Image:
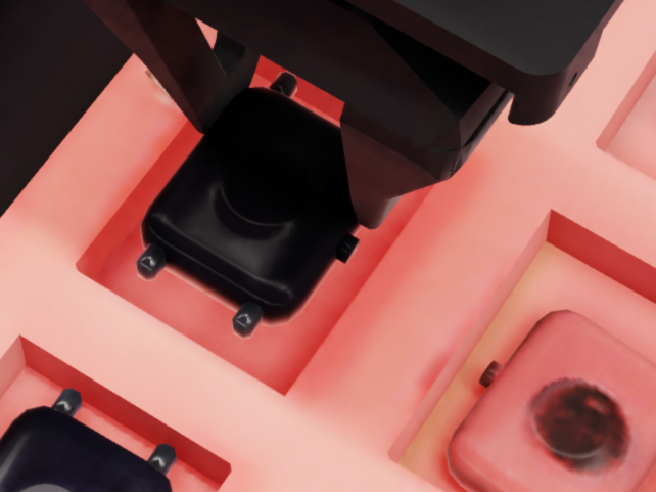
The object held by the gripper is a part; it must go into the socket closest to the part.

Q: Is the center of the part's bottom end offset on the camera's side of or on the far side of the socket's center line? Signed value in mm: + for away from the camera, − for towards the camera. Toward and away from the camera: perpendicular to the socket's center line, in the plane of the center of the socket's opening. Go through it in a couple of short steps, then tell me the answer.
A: Leading end at (265, 213), socket at (268, 210)
Gap along the axis ≈ 9.7 mm
Pushed straight in, it lands at (265, 234)
Its miss has a component of 24.2 px towards the camera
Scale that way ≈ 4.69 px/mm
Offset = 24.2 / 4.69 = 5.2 mm
=> -5.2

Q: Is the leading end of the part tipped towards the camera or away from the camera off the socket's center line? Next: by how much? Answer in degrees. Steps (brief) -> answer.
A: If it were straight, the part would be seen about 26° from end-on
It's seen about 27° from end-on
Its rear end leans 27 - 26 = 1° away from the camera, so its leading end points towards the camera
=> Towards, 1°

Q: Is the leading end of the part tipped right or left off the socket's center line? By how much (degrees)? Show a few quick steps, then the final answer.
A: Leading end at (265, 213)
10 mm back along its center line: (266, 188)
If it were straight, that would be at (265, 189)
The difference has a component of 0.6 px right
At about 5.42 px/mm, that's 0.6 / 5.42 = 0.1 mm
Its rear end leans asin(0.1 / 10) = 1° that way, so its leading end points left
=> Left, 1°
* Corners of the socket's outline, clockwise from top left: (254, 35), (457, 155), (283, 400), (71, 267)
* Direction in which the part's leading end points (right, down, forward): [-0.09, 0.48, 0.88]
